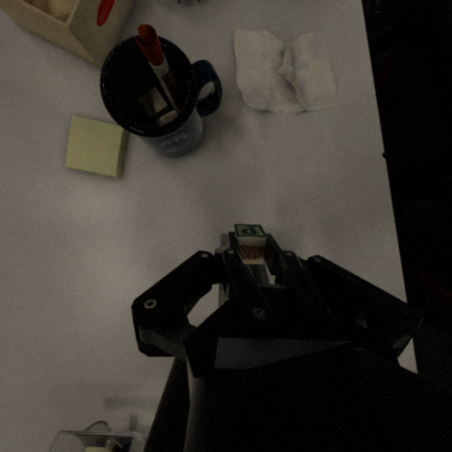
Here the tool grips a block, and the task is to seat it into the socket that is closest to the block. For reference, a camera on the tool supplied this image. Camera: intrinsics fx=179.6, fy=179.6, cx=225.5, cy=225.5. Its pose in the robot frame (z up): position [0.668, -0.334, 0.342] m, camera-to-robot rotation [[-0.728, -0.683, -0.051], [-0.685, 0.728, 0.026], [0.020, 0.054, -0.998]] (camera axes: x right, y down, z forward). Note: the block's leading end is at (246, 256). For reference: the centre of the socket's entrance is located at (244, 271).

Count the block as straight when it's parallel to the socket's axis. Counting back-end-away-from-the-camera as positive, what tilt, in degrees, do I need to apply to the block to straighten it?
-8 degrees
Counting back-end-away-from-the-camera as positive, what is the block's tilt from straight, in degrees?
8 degrees
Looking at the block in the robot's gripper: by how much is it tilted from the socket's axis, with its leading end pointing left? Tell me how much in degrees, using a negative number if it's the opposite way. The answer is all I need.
-1
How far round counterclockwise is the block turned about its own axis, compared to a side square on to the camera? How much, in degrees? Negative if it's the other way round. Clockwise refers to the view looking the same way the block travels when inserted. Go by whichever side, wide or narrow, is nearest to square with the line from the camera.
11
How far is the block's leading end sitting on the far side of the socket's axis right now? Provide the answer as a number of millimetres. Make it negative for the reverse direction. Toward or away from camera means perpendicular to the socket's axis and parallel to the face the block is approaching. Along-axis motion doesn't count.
1
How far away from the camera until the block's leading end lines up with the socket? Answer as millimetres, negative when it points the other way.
-1
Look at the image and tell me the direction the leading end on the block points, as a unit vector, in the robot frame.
[-0.61, 0.71, -0.34]
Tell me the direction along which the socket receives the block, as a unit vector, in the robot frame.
[-0.58, 0.67, -0.46]
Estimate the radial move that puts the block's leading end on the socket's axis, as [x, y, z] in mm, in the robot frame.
[-0.5, 0.1, 0.8]
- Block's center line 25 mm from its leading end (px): (249, 234)
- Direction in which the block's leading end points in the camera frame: [-0.05, 0.92, 0.39]
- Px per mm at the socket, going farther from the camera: 0.7
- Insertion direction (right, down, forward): [-0.05, 0.86, 0.51]
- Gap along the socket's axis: 21 mm
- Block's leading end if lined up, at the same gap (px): (246, 256)
